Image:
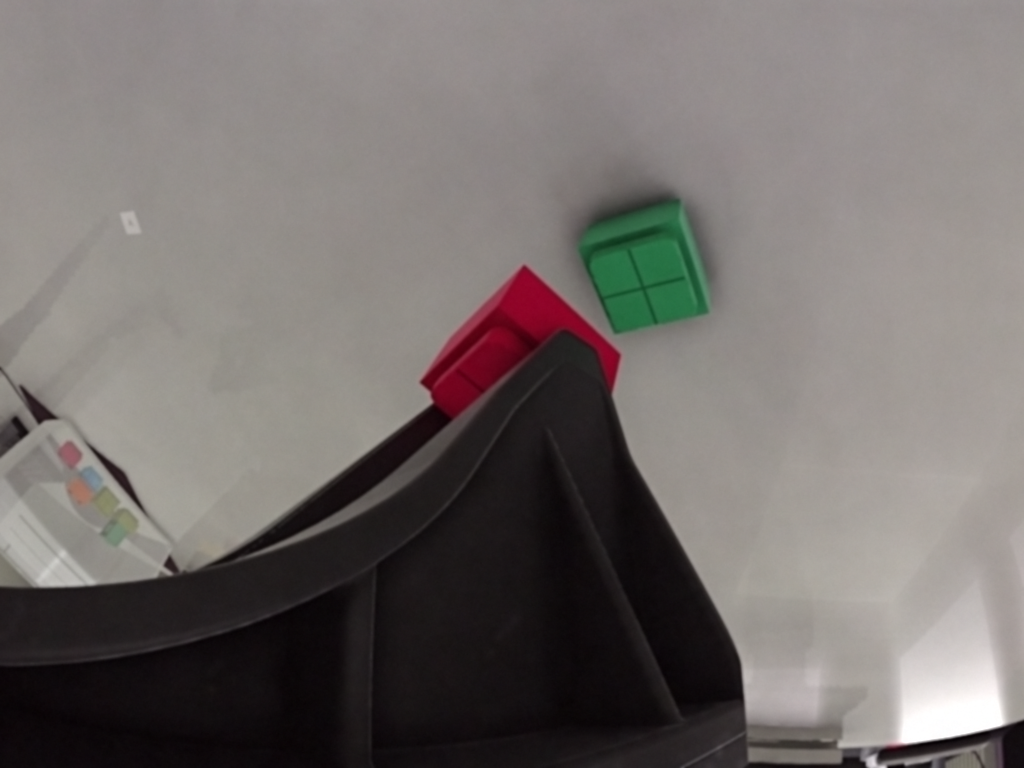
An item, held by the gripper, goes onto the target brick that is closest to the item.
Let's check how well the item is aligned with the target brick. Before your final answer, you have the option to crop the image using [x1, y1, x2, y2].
[300, 90, 760, 550]
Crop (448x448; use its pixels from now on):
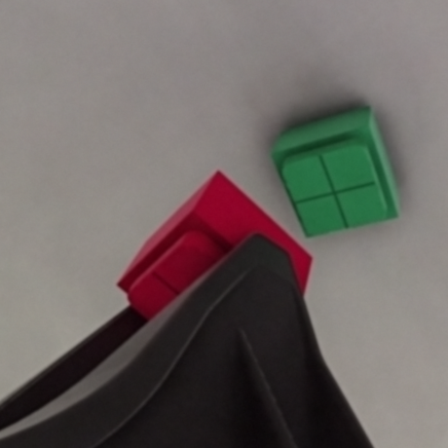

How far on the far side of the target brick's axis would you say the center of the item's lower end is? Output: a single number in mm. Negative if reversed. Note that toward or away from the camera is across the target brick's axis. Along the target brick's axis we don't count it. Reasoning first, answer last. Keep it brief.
Leading end at [225, 248], target brick at [334, 193]
Gap along the axis ≈ 33.6 mm
Pushed straight on, it lands at [255, 188]
Its miss has a component of 22.1 px farther from the camera
Scale that way ≈ 2.87 px/mm
Offset = 22.1 / 2.87 = 7.7 mm
Final answer: 7.7

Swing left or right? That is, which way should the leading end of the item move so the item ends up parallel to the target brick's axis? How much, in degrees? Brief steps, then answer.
Leading end at [225, 248]
10 mm back along its center line: [214, 272]
If it were straight, that would be at [214, 272]
The difference has a component of 0.4 px right
At about 4.15 px/mm, that's 0.4 / 4.15 = 0.1 mm
Its tail end leans asin(0.1 / 10) = 1° that way, so its leading end points left
Final answer: right, 1°

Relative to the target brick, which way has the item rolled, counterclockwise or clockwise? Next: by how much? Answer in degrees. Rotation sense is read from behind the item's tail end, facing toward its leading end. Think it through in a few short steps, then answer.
Across its leading end, its midline runs from [179, 207] to [269, 288]
Matched to the target brick, that would run from [198, 196] to [250, 296]
So it's rolled about 24° counterclockwise
Final answer: counterclockwise, 24°

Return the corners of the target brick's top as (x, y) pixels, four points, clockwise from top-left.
[277, 165], [363, 141], [389, 220], [308, 238]

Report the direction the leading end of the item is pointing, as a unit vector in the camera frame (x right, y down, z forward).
[0.29, -0.61, 0.74]

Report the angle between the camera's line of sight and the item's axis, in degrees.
38°

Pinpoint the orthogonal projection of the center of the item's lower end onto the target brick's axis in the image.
[321, 256]

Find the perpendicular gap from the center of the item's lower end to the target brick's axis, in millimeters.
24.4 mm
